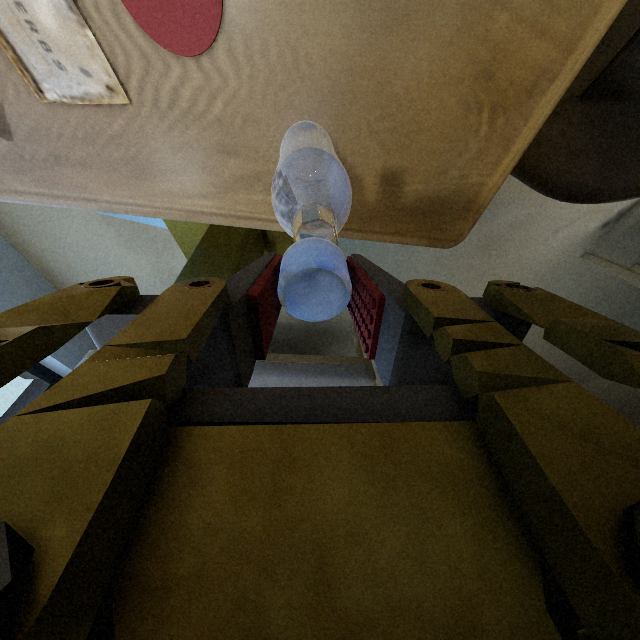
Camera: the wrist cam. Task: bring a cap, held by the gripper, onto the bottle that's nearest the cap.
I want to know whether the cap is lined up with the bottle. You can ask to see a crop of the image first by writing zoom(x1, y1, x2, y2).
zoom(230, 180, 370, 320)
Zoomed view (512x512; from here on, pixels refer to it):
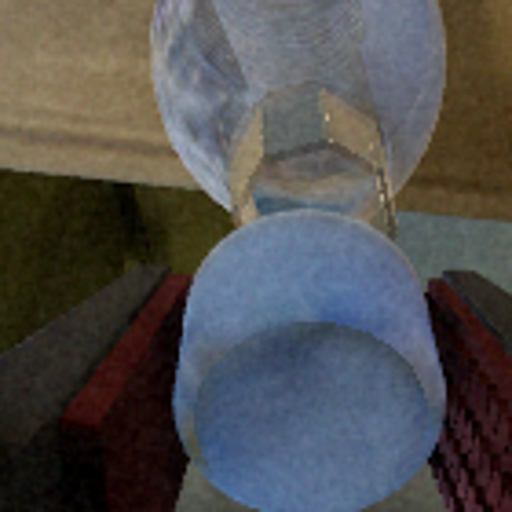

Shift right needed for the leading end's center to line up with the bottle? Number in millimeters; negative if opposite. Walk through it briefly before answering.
Leading end at (306, 325), bottle at (316, 224)
Gap along the axis ≈ 26.7 mm
Pushed straight on, it lands at (300, 224)
Its miss has a component of 16.1 px left
Scale that way ≈ 6.37 px/mm
Offset = 16.1 / 6.37 = 2.5 mm
So: +2.5

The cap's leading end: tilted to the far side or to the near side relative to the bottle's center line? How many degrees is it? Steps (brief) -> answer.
If it were straight, the cap would be seen about 35° from end-on
It's seen about 29° from end-on
Its rear end leans 35 - 29 = 6° to the near side, so its leading end points to the far side
So: Far side, 6°
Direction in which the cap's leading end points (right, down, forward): [-0.04, -0.68, 0.73]
